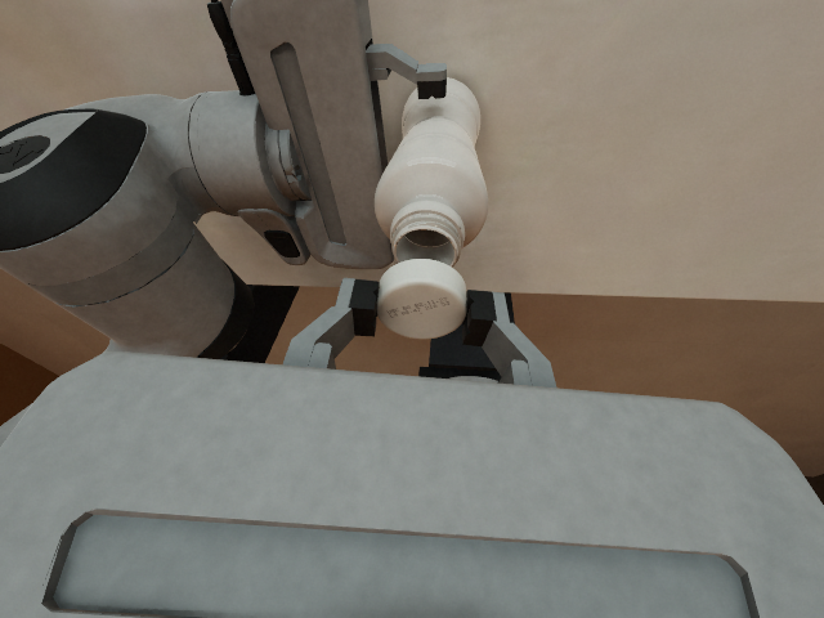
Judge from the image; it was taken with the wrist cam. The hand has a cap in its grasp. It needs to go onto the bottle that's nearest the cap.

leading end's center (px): [421, 291]
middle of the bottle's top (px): [424, 254]
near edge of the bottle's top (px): [428, 227]
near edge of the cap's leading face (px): [426, 258]
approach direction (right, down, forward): [0.11, -0.76, 0.64]
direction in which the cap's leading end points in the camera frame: [0.05, -0.75, 0.66]
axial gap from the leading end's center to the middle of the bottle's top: 29.8 mm
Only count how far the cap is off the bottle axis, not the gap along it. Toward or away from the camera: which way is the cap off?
Toward the camera
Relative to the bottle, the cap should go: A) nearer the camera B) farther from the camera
B
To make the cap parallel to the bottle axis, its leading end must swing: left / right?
right
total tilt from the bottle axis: 3°
